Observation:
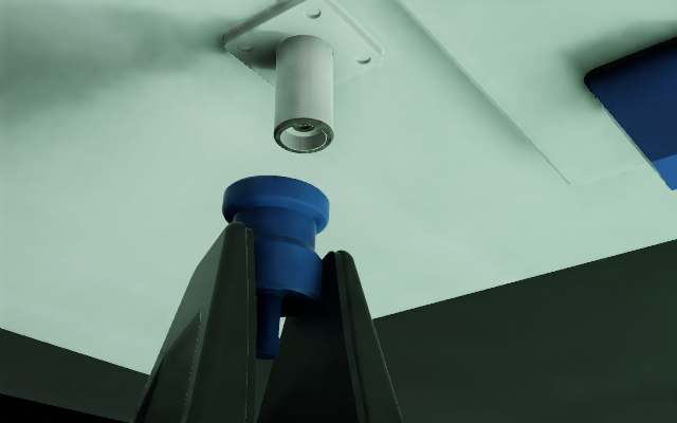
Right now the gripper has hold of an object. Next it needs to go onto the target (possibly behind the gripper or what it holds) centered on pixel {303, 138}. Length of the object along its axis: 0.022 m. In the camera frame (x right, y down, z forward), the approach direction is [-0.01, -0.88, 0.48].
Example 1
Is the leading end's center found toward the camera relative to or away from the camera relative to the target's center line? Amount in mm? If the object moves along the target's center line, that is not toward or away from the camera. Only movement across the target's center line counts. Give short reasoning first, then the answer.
Leading end at (277, 197), target at (303, 138)
Gap along the axis ≈ 8.1 mm
Pushed straight on, it lands at (278, 147)
Its miss has a component of 10.0 px away from the camera
Scale that way ≈ 3.93 px/mm
Offset = 10.0 / 3.93 = 2.5 mm
Final answer: away, 2.5 mm

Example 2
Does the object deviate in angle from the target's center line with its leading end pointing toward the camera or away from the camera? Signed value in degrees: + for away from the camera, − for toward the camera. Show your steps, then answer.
Leading end at (277, 197)
20 mm back along its center line: (265, 340)
If it were straight, that would be at (273, 336)
The difference has a component of 3.8 px away from the camera
At about 2.7 px/mm, that's 3.8 / 2.7 = 1.4 mm
Its rear end leans asin(1.4 / 20) = 4° that way, so its leading end points toward the camera
Final answer: -4

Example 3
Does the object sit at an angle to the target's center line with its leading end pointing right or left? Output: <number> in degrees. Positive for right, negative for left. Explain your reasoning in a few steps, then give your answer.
Leading end at (277, 197)
20 mm back along its center line: (265, 340)
If it were straight, that would be at (273, 336)
The difference has a component of 8.3 px left
At about 7.98 px/mm, that's 8.3 / 7.98 = 1.0 mm
Its rear end leans asin(1.0 / 20) = 3° that way, so its leading end points right
Final answer: 3
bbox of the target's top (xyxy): [273, 121, 333, 154]
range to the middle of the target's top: 11.3 cm
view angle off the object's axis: 65°
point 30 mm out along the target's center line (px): (301, 345)
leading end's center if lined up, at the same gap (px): (303, 188)
